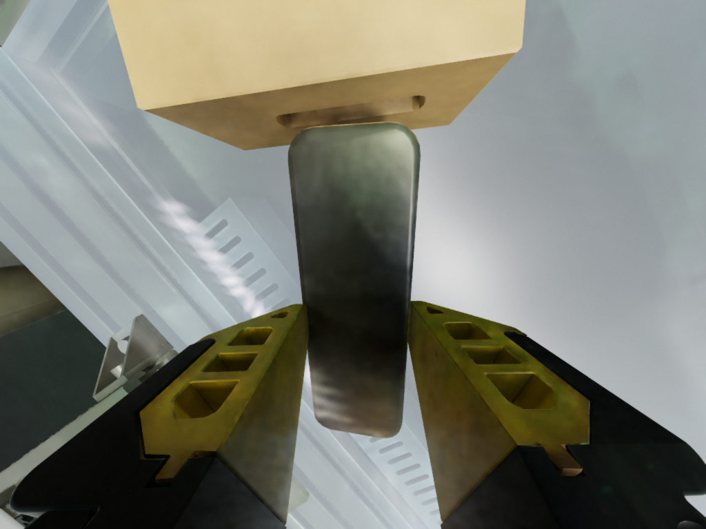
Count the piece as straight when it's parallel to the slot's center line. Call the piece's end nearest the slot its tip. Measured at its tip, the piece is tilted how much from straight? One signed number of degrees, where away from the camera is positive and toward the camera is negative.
-4.6°

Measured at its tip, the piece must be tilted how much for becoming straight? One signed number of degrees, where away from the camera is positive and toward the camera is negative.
+4.6°

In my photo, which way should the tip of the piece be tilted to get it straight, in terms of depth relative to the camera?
Away from the camera

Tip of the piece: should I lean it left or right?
Left.

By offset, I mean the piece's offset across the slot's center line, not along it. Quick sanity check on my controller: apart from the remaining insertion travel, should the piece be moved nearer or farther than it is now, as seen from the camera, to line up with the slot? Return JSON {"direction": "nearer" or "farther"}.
{"direction": "farther"}

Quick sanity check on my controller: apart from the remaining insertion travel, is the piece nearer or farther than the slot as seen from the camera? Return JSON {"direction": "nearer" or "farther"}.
{"direction": "nearer"}

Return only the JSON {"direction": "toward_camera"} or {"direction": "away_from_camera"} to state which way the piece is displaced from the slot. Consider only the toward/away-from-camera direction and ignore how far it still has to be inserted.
{"direction": "toward_camera"}
